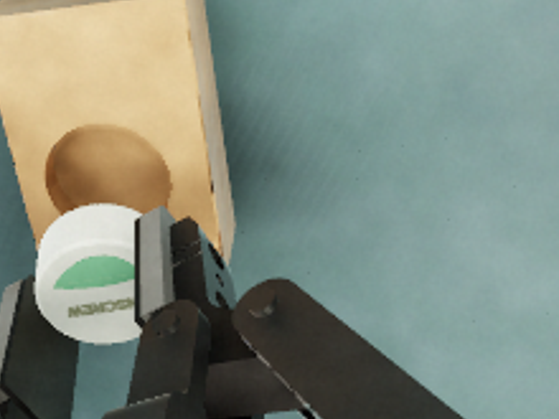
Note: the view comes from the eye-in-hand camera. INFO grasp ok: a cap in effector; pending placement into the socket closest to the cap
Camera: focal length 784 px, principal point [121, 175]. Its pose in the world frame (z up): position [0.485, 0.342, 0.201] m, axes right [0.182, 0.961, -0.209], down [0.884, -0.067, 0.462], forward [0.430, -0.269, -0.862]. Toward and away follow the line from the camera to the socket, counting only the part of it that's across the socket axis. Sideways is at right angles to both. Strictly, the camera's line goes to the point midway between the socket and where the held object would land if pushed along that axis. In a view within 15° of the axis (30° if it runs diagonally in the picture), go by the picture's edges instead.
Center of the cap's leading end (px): [104, 257]
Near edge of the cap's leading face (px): [127, 207]
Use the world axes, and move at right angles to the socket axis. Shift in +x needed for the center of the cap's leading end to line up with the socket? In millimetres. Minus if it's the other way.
-10
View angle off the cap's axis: 38 degrees
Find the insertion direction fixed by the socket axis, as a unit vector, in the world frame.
[0.00, 0.00, -1.00]
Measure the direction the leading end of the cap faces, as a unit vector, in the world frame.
[-0.11, -0.19, -0.98]
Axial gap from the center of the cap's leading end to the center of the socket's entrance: 20 mm
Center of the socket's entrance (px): [107, 183]
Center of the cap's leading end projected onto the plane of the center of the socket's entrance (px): [121, 216]
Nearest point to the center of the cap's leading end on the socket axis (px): [88, 222]
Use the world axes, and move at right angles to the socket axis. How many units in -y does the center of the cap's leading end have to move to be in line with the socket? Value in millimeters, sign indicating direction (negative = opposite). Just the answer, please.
2
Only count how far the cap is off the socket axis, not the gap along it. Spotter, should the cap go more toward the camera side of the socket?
Yes
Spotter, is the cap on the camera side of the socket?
No
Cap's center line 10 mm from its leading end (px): [103, 284]
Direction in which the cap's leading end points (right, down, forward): [0.00, -0.53, 0.85]
